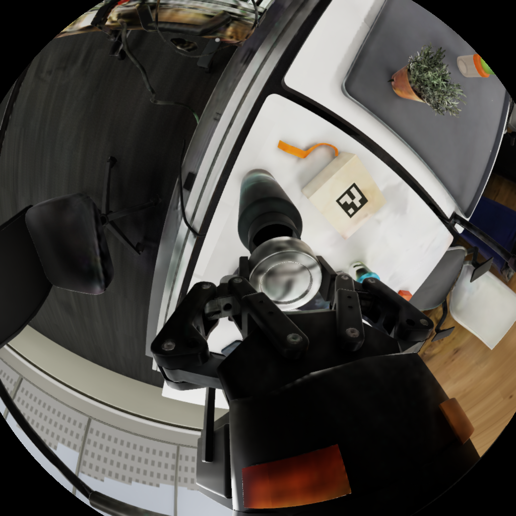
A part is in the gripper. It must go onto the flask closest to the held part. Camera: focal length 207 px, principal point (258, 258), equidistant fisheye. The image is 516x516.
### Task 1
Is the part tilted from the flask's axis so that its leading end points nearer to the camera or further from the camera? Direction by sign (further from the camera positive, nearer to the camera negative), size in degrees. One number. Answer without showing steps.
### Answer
1

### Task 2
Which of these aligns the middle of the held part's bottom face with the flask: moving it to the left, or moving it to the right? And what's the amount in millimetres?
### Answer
0 mm

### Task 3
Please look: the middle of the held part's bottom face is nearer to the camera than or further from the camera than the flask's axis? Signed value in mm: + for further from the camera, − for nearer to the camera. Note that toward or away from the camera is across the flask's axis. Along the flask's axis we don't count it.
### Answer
5

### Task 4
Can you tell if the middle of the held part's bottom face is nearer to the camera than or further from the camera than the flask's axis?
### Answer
further

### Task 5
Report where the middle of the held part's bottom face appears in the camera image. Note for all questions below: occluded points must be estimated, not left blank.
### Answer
(281, 268)

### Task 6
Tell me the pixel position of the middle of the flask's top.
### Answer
(275, 245)

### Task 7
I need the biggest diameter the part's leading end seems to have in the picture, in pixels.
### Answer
70 px

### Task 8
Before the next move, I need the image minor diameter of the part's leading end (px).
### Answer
57 px

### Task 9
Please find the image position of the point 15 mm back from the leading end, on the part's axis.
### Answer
(285, 279)

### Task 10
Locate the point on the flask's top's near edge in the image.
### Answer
(268, 221)

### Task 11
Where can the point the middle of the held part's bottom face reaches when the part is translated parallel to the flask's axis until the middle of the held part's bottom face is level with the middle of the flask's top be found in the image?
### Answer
(277, 250)
